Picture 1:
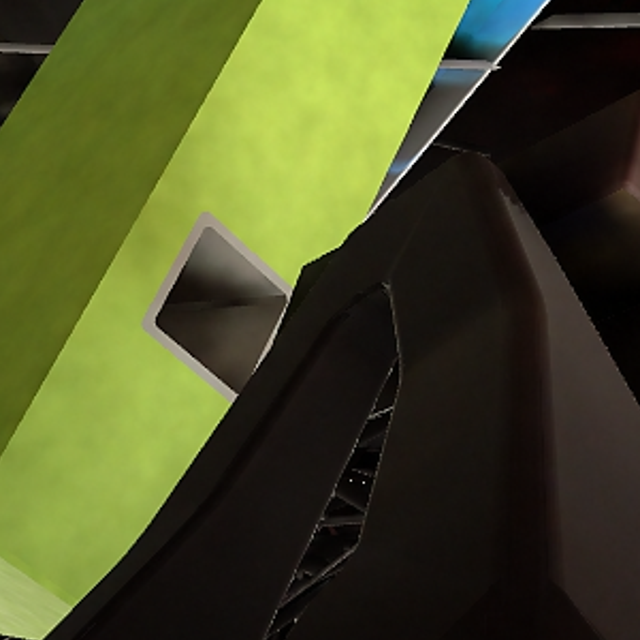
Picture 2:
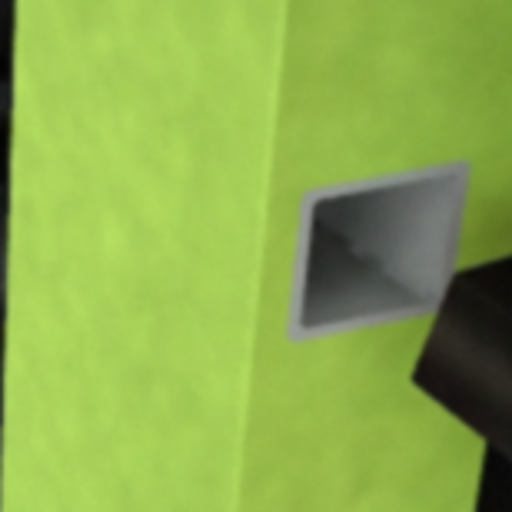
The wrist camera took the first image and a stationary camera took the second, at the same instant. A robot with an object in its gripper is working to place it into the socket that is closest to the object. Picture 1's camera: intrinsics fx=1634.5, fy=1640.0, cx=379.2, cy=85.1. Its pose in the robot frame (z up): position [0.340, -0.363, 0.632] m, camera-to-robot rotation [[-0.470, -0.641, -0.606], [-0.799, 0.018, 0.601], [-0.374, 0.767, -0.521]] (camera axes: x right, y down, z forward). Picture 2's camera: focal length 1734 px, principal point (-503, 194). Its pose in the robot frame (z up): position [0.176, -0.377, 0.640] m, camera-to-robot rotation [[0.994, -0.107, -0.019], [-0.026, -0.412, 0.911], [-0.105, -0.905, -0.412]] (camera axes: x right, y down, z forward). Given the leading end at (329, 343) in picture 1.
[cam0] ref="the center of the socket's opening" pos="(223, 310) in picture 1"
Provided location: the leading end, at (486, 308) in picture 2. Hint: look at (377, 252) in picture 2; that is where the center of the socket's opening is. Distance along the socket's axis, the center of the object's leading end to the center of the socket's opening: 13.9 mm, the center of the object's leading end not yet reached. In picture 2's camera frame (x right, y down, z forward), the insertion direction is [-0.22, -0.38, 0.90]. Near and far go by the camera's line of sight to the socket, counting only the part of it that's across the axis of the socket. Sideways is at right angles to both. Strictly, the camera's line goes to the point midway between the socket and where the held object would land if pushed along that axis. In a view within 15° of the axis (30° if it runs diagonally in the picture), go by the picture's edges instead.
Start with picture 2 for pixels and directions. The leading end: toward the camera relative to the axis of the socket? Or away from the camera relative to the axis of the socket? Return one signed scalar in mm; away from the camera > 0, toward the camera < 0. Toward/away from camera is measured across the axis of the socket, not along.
-3.5

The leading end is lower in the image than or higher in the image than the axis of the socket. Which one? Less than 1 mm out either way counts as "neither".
neither

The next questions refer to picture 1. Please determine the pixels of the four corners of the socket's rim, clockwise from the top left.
(207, 222), (290, 298), (240, 397), (152, 323)

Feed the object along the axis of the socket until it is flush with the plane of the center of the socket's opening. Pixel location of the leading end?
(229, 347)

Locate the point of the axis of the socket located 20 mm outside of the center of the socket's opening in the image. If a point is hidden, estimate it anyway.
(371, 299)

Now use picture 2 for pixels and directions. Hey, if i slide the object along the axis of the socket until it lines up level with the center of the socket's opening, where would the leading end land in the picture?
(353, 228)

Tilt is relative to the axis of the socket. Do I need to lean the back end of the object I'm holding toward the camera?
Yes.

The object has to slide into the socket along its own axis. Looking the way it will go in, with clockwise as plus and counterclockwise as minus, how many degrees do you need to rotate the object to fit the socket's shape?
-2°

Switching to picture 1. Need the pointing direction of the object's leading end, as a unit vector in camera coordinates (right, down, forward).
[-0.65, 0.40, 0.65]

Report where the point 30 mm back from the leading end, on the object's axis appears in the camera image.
(580, 226)

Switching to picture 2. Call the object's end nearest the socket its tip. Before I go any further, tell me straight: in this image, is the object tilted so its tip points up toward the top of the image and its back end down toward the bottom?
Yes

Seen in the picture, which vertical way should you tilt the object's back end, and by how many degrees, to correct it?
Up, 4°

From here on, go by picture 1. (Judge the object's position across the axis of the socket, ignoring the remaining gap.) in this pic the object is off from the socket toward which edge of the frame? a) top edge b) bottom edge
b

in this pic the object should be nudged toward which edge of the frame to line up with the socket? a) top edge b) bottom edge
a
